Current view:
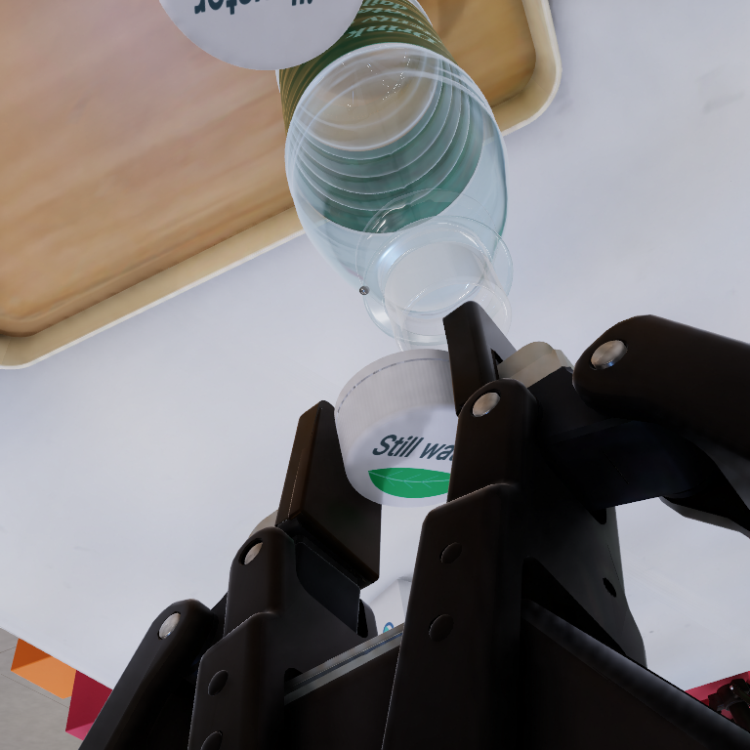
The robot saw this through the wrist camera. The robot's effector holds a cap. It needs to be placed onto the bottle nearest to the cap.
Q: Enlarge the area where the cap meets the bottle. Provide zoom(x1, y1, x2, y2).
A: zoom(250, 100, 610, 460)
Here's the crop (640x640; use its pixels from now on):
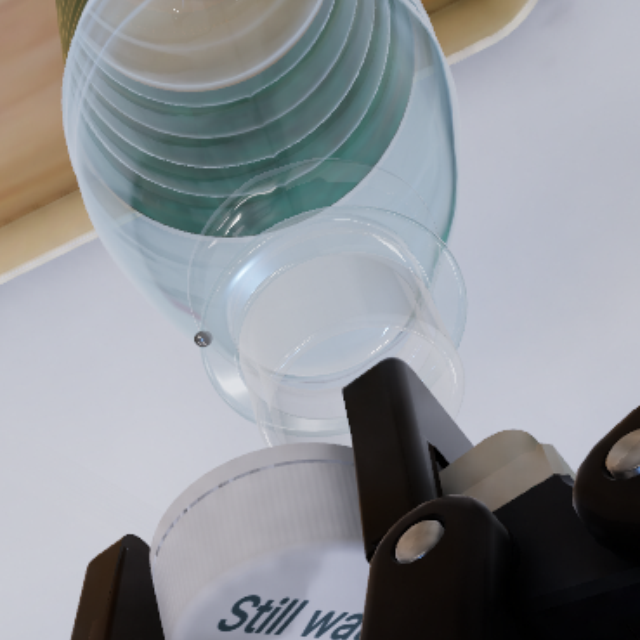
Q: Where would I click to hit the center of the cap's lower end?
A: (287, 543)
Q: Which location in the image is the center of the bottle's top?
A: (362, 406)
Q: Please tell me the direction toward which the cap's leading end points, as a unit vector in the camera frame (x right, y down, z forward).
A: [-0.15, -0.69, 0.70]
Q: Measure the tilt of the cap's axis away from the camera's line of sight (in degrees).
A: 48 deg
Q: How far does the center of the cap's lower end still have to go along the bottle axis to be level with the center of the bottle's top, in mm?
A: 10 mm
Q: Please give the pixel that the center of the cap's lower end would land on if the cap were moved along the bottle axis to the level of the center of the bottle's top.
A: (272, 489)
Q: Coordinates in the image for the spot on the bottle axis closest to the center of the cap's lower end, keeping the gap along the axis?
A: (381, 458)
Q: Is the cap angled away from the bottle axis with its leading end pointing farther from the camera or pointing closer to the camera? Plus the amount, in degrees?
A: Closer, 3 deg
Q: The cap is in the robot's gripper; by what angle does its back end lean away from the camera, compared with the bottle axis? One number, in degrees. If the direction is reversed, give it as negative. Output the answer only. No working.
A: +3
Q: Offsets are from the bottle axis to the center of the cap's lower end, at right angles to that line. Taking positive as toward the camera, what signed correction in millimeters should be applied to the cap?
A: +9 mm
